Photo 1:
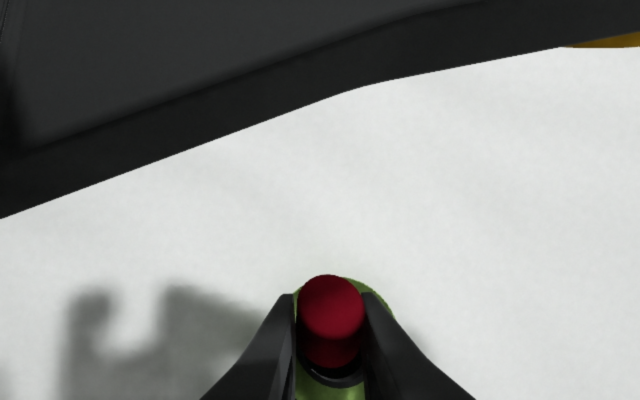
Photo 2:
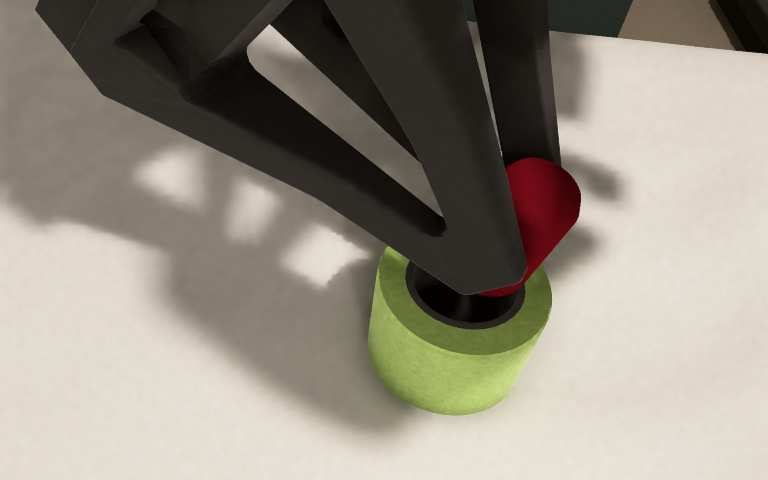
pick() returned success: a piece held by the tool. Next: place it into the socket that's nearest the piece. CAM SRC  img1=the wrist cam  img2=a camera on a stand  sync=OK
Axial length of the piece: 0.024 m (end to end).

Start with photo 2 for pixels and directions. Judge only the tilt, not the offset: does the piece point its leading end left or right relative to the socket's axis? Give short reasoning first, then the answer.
Leading end at (485, 259)
20 mm back along its center line: (530, 202)
If it were straight, that would be at (510, 186)
The difference has a component of 24.4 px right
At about 5.83 px/mm, that's 24.4 / 5.83 = 4.2 mm
Its tail end leans asin(4.2 / 20) = 12° that way, so its leading end points left
Answer: left
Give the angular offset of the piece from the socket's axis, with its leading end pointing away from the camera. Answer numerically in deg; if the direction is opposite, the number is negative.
6
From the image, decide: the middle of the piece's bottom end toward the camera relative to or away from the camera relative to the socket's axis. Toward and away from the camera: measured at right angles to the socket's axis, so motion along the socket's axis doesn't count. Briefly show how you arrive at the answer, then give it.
Leading end at (485, 259), socket at (465, 279)
Gap along the axis ≈ 5.4 mm
Pushed straight in, it lands at (479, 276)
Its miss has a component of 7.6 px away from the camera
Scale that way ≈ 3.67 px/mm
Offset = 7.6 / 3.67 = 2.1 mm
Answer: away
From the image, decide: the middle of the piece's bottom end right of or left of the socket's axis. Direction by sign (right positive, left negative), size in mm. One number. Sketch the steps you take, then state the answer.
Leading end at (485, 259), socket at (465, 279)
Gap along the axis ≈ 5.4 mm
Pushed straight in, it lands at (479, 276)
Its miss has a component of 12.3 px right
Scale that way ≈ 4.91 px/mm
Offset = 12.3 / 4.91 = 2.5 mm
Answer: 2.5
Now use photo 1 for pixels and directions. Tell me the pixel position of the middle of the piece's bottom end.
(328, 333)
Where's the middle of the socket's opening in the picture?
(336, 341)
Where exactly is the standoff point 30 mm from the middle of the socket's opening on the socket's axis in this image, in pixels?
(347, 338)
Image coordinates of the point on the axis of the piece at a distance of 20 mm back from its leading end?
(336, 309)
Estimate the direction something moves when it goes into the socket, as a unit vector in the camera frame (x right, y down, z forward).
[-0.04, 0.34, 0.94]
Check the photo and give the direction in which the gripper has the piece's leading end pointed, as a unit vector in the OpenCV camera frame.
[-0.08, 0.54, 0.84]
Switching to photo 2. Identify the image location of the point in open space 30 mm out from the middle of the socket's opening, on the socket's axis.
(500, 169)
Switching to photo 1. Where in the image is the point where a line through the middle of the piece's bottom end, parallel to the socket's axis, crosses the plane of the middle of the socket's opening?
(326, 334)
